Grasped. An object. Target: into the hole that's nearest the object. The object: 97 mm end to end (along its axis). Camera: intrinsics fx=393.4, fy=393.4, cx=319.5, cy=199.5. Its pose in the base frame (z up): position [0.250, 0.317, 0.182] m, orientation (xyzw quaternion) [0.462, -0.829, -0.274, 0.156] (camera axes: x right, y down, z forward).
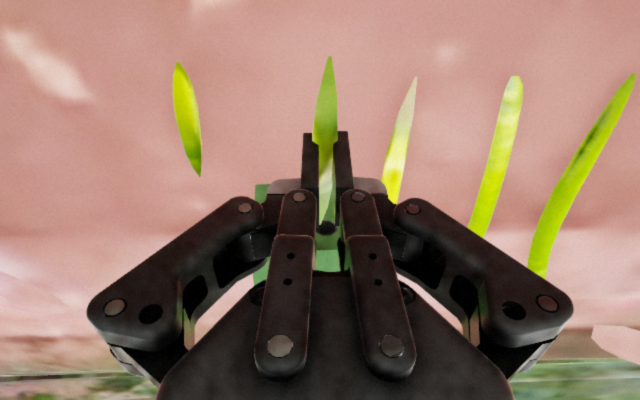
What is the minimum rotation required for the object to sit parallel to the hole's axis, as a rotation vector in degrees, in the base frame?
[7, 11, 0]

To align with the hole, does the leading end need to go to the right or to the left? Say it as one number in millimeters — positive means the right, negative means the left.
3

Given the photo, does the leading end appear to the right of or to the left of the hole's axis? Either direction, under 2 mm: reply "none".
Left

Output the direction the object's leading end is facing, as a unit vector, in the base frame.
[-0.81, 0.54, -0.22]

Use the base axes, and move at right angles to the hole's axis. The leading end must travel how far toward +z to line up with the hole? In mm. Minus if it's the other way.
0

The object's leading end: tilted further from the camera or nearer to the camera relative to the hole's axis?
Further

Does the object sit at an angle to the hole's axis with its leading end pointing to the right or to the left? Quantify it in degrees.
Left, 1°
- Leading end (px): (319, 224)
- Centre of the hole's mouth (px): (325, 227)
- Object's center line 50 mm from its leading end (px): (323, 155)
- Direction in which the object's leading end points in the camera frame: [-0.03, 0.65, 0.76]
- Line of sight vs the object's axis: 37°
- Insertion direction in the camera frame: [-0.03, 0.80, 0.60]
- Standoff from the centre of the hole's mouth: 2 mm
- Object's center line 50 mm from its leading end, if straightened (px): (322, 141)
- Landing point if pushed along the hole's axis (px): (319, 227)
